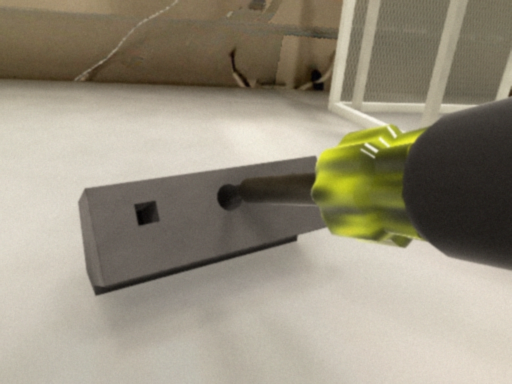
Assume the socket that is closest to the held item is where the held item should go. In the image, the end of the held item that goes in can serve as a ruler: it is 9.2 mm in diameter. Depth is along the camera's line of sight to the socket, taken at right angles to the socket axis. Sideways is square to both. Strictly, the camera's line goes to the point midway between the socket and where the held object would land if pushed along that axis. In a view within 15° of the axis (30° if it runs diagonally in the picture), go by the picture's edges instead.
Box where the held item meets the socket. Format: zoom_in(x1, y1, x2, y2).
zoom_in(210, 140, 310, 240)
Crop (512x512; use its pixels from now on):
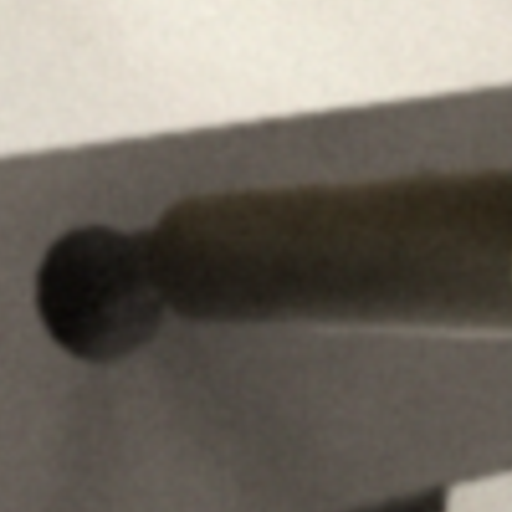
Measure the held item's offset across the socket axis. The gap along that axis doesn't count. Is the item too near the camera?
No
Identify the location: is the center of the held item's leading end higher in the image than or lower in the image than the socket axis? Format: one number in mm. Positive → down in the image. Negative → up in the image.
-2.0
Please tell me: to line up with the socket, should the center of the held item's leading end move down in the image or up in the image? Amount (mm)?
down, 2.0 mm
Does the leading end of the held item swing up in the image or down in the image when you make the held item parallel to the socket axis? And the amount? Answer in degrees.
down, 9.8 degrees
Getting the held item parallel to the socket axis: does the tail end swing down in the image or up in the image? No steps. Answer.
up
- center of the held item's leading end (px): [110, 261]
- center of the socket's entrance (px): [101, 294]
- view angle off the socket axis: 26.9 degrees
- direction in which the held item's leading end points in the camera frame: [-0.50, 0.01, 0.87]
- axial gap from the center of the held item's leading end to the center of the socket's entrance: 1.3 mm
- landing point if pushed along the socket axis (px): [102, 264]
